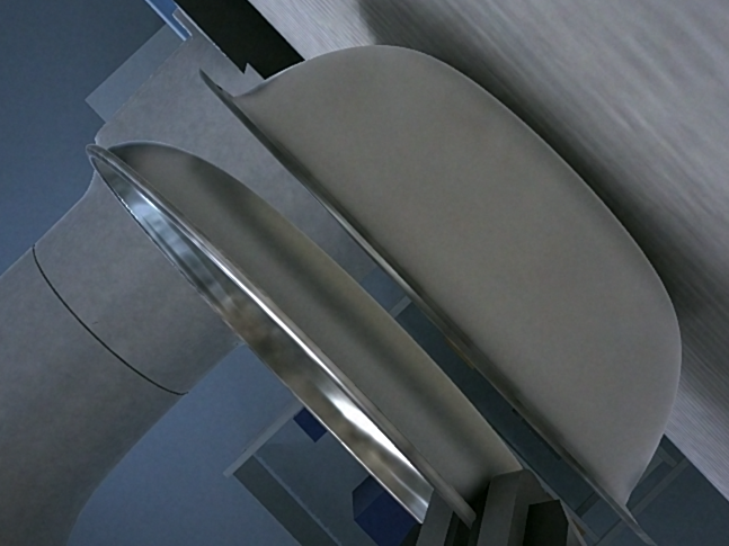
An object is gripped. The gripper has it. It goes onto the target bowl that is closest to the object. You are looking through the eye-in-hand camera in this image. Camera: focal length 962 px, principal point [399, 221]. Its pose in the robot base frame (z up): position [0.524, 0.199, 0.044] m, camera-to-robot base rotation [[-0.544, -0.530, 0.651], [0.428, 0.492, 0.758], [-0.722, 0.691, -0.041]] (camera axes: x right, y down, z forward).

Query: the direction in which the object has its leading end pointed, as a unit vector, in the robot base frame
[0.13, 0.15, -0.98]
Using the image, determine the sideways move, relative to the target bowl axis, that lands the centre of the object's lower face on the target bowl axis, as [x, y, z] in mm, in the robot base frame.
[-0.5, 0.2, 0.0]
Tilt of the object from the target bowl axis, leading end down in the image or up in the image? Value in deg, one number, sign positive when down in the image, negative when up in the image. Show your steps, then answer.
Leading end at [367, 346]
10 mm back along its center line: [334, 378]
If it were straight, that would be at [333, 378]
The difference has a component of 0.6 px down in the image
At about 4.62 px/mm, that's 0.6 / 4.62 = 0.1 mm
Its rear end leans asin(0.1 / 10) = 1° that way, so its leading end points up in the image
Final answer: -1
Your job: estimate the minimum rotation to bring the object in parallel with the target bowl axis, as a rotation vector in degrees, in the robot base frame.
[-9, 7, 0]
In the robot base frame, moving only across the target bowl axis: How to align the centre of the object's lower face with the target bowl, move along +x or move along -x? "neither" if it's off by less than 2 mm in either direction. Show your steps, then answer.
Move down in the image ≈ 0.6 mm, along [-0.80, 0.60, 0.00]
Move farther from the camera ≈ -0.1 mm, along [0.60, 0.80, 0.00]
x: 0.6 × -0.8 + -0.1 × 0.6 = -0.5 mm
Final answer: neither
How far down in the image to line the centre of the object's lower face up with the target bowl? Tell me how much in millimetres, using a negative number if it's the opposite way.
0.6
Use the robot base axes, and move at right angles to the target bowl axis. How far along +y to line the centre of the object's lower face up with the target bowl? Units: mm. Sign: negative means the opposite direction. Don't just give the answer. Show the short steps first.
Move down in the image ≈ 0.6 mm, along [-0.80, 0.60, 0.00]
Move farther from the camera ≈ -0.1 mm, along [0.60, 0.80, 0.00]
y: 0.6 × 0.6 + -0.1 × 0.8 = 0.3 mm
Final answer: 0.3
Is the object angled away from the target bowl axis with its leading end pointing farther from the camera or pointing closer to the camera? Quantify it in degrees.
farther, 11°
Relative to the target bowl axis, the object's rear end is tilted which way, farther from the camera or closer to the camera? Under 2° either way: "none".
closer
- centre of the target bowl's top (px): [416, 302]
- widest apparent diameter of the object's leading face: 537 px
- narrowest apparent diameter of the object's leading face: 71 px
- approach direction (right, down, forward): [0.72, -0.69, 0.04]
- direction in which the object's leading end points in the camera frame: [0.70, -0.67, 0.24]
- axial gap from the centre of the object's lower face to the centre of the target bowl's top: 14.4 mm
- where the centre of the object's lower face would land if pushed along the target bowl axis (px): [414, 300]
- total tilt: 11°
